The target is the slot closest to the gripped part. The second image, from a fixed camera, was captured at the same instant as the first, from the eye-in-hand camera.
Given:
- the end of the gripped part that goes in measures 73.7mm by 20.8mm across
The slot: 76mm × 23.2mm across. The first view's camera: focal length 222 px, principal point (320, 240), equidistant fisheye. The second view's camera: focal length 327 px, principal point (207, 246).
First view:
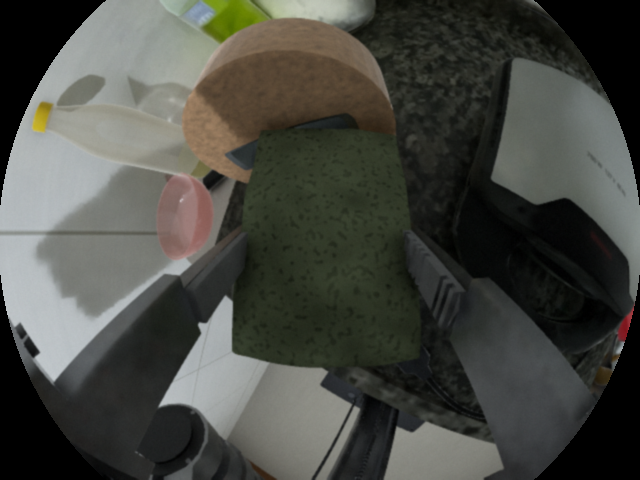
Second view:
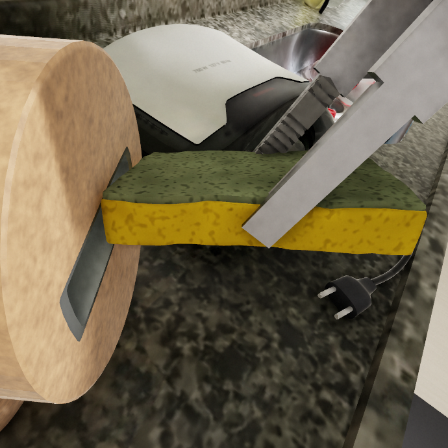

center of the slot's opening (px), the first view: (287, 144)
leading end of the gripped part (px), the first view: (327, 138)
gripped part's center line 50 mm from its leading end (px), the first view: (326, 223)
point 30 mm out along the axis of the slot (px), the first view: (284, 188)
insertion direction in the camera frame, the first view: [-0.01, -0.98, 0.22]
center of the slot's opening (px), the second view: (106, 228)
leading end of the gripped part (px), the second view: (131, 188)
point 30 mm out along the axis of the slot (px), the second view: (181, 234)
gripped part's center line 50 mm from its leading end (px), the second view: (243, 191)
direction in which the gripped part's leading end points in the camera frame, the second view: [-1.00, -0.04, 0.08]
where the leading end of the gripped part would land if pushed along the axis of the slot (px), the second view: (122, 187)
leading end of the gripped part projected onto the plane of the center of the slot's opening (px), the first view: (327, 133)

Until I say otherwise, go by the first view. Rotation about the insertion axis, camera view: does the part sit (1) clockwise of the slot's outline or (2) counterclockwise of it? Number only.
1

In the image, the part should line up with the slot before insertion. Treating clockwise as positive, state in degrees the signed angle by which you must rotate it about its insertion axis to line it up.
-21°

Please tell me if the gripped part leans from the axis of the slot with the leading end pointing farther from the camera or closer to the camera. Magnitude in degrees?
farther, 4 deg

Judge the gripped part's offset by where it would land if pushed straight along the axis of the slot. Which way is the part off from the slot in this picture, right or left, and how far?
Right, 22.8 mm

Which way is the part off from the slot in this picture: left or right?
right

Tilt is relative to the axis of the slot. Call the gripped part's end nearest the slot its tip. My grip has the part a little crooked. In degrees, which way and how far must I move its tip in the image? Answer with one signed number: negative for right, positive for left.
2°

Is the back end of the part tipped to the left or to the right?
left

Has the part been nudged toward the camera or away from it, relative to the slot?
Toward it
